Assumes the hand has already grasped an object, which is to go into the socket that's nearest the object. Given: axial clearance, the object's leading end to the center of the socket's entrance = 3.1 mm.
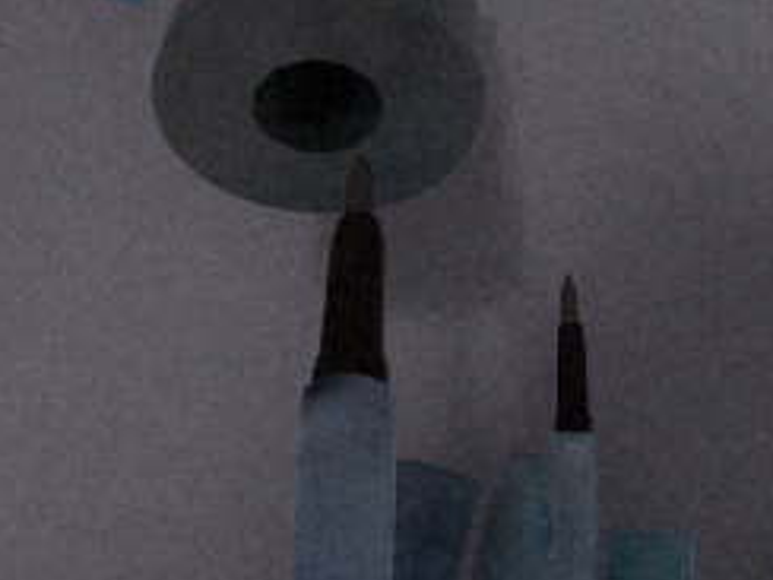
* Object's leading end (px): [362, 157]
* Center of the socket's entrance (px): [317, 108]
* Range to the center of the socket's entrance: 6.4 cm
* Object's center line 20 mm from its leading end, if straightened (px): [348, 383]
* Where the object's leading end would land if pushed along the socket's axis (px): [364, 131]
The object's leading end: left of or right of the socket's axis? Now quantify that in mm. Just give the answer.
3.4 mm right
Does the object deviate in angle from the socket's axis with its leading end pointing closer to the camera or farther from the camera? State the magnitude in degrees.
1° closer
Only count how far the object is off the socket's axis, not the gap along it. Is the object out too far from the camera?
Yes
